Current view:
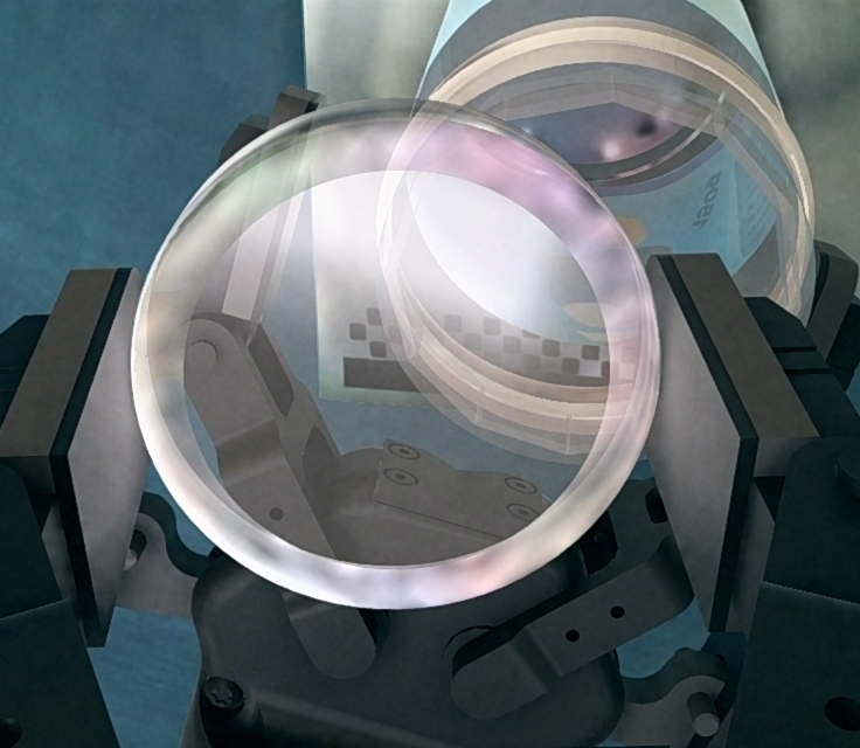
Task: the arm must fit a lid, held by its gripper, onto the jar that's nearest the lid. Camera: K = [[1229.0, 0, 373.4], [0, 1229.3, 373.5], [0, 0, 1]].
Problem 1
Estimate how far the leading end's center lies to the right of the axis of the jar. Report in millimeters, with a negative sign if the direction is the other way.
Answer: -21.2
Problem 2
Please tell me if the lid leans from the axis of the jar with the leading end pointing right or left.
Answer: left
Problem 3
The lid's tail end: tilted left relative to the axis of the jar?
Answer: no
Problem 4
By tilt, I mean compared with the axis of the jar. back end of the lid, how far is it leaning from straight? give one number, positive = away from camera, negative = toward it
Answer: -13°
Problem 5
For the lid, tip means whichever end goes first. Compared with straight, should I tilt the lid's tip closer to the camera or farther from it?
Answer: Closer to the camera.
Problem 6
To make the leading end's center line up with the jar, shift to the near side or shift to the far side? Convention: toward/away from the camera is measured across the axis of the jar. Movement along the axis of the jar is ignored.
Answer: near side
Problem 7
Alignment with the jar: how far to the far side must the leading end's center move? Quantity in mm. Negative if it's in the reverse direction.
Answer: -2.9
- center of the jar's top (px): (588, 284)
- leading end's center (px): (394, 348)
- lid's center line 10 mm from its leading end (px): (397, 380)
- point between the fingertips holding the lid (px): (394, 347)
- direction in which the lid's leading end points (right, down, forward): [-0.02, -0.35, 0.94]
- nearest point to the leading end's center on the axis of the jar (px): (588, 349)
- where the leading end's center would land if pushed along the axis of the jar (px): (410, 284)
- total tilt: 15°
